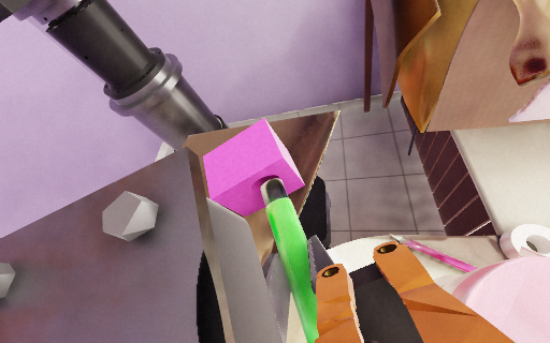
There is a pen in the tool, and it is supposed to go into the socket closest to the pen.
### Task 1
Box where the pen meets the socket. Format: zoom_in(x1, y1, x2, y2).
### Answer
zoom_in(230, 160, 340, 270)
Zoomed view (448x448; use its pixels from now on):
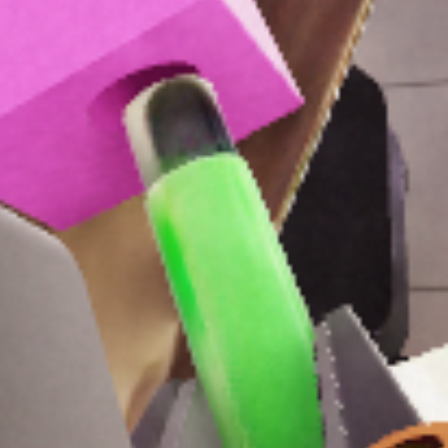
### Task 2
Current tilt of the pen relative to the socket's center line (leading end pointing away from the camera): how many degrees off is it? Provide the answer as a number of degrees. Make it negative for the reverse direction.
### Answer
+1
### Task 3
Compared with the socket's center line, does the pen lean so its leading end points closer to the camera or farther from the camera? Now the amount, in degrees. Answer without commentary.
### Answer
farther, 1 degree
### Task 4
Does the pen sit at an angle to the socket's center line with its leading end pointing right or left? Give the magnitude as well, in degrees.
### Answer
right, 1 degree
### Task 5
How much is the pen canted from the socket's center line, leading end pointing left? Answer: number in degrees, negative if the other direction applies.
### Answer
-1
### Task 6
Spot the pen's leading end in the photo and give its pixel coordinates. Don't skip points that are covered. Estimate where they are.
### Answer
(164, 97)
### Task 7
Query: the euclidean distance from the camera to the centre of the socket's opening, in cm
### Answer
17.4 cm
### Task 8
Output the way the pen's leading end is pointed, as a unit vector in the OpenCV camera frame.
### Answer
[-0.29, -0.75, 0.59]
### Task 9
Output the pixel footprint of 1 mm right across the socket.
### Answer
5.0
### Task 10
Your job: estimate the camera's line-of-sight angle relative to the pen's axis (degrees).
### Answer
56 degrees
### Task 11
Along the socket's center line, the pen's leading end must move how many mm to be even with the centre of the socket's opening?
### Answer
0.7 mm
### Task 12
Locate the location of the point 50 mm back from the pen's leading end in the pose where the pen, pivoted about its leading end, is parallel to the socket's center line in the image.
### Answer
(255, 329)
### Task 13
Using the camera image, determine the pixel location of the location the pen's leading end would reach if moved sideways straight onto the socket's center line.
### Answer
(144, 99)
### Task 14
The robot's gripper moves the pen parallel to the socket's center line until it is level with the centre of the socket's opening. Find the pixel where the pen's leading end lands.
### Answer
(163, 94)
